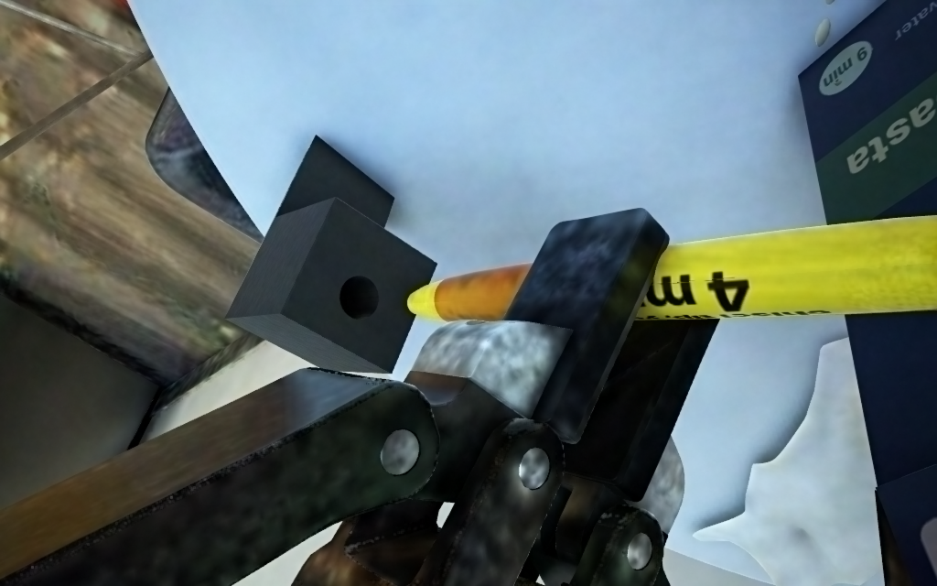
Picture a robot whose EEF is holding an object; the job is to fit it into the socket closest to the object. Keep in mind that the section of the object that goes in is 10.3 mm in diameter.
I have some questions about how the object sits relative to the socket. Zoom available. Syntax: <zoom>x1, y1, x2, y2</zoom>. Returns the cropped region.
<zoom>270, 160, 550, 440</zoom>
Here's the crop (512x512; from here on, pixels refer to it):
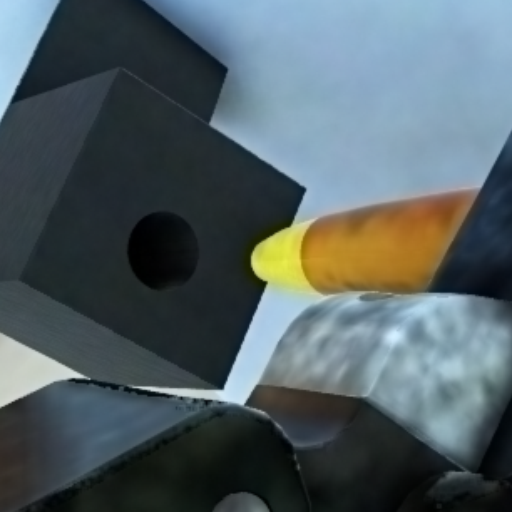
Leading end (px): (266,261)
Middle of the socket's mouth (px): (163,251)
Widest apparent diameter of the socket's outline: 80 px
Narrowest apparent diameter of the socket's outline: 70 px
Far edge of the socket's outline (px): (198,247)
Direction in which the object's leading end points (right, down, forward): [-0.59, 0.06, 0.80]
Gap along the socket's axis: 23.1 mm
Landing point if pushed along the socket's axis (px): (177,269)
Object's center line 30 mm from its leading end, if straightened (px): (412,247)

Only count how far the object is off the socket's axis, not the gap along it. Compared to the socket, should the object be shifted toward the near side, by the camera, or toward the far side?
Toward the near side, 1.9 mm.

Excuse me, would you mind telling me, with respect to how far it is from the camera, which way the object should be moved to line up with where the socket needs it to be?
Nearer the camera

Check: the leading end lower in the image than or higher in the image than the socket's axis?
Lower

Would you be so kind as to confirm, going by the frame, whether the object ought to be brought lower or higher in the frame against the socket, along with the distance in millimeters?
Higher, 2.7 mm
